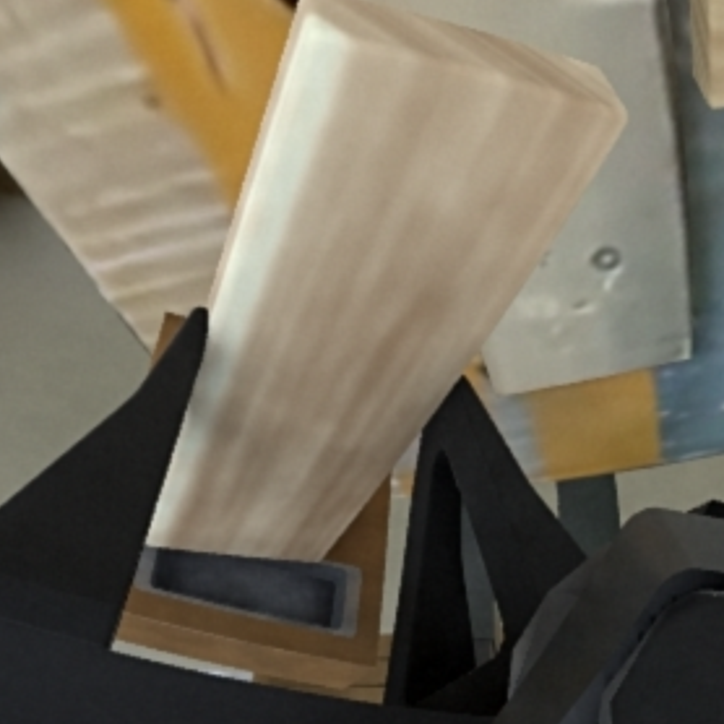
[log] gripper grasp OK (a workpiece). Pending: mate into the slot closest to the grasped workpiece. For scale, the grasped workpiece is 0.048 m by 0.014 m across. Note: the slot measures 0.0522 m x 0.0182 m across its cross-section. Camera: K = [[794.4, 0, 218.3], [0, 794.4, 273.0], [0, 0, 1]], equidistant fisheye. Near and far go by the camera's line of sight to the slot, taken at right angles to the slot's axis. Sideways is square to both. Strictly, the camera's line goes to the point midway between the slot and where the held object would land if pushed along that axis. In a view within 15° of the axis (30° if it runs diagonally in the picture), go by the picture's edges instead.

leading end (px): (233, 533)
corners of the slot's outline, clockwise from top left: (163, 525), (348, 569), (341, 630), (148, 586)
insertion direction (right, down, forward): [-0.21, 0.65, 0.73]
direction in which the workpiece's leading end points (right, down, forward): [-0.21, 0.68, 0.71]
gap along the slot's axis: 1.3 mm
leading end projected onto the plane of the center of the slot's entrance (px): (232, 535)
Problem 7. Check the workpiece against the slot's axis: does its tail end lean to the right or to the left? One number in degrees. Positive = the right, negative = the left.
-1
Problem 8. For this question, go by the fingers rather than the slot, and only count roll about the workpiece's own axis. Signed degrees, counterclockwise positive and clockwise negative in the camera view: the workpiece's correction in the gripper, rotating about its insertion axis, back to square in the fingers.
-8°
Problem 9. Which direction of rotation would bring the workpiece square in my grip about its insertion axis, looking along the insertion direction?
Clockwise
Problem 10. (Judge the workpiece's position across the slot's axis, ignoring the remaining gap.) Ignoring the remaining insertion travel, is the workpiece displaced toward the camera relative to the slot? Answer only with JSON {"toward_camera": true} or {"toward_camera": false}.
{"toward_camera": false}
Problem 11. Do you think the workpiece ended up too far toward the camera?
No
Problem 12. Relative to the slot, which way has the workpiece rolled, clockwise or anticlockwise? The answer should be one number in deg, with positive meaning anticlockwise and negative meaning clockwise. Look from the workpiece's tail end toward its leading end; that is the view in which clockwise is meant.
9
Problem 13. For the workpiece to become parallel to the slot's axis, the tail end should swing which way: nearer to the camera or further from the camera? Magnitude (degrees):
1° nearer
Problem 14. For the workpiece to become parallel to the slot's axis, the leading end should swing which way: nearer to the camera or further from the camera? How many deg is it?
1° further
